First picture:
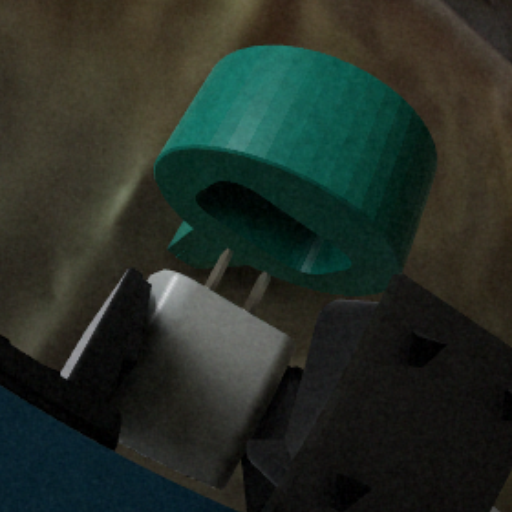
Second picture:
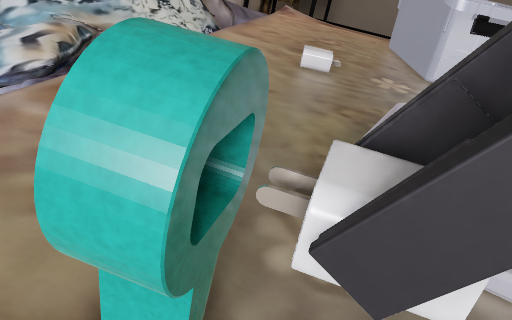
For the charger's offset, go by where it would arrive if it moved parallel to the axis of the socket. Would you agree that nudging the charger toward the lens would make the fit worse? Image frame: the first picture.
Yes
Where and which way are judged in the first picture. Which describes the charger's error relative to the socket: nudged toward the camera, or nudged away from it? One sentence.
It's nudged toward the camera.
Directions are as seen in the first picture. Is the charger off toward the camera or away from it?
toward
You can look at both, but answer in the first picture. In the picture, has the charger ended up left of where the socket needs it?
Yes
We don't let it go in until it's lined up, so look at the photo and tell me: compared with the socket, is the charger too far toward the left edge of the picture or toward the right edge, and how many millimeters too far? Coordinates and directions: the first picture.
Toward the left edge, 2 mm
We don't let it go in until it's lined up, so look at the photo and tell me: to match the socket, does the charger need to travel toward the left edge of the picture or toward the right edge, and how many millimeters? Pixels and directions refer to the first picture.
Toward the right edge, 2 mm
